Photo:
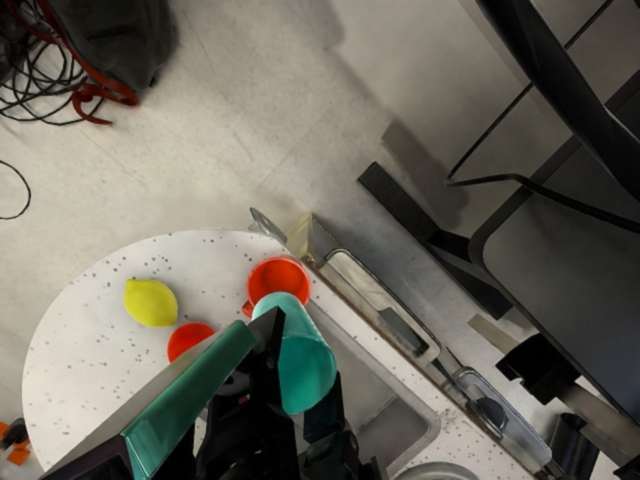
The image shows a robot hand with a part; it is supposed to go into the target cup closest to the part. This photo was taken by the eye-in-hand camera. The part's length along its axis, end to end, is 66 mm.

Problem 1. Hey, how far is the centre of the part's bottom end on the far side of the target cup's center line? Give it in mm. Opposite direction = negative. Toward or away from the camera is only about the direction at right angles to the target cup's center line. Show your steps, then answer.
Leading end at [278, 314], target cup at [278, 288]
Gap along the axis ≈ 54.5 mm
Pushed straight in, it lands at [284, 288]
Its miss has a component of 1.7 px nearer to the camera
Scale that way ≈ 1.06 px/mm
Offset = 1.7 / 1.06 = 1.6 mm
Answer: -1.6
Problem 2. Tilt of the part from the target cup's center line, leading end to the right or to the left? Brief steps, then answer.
Leading end at [278, 314]
50 mm back along its center line: [288, 357]
If it were straight, that would be at [269, 353]
The difference has a component of 19.6 px to the right
At about 1.78 px/mm, that's 19.6 / 1.78 = 11.0 mm
Its back end leans asin(11.0 / 50) = 13° that way, so its leading end points to the left
Answer: left
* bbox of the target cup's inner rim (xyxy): [248, 259, 308, 317]
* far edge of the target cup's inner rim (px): [271, 316]
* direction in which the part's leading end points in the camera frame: [-0.24, -0.25, 0.94]
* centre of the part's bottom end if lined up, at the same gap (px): [270, 315]
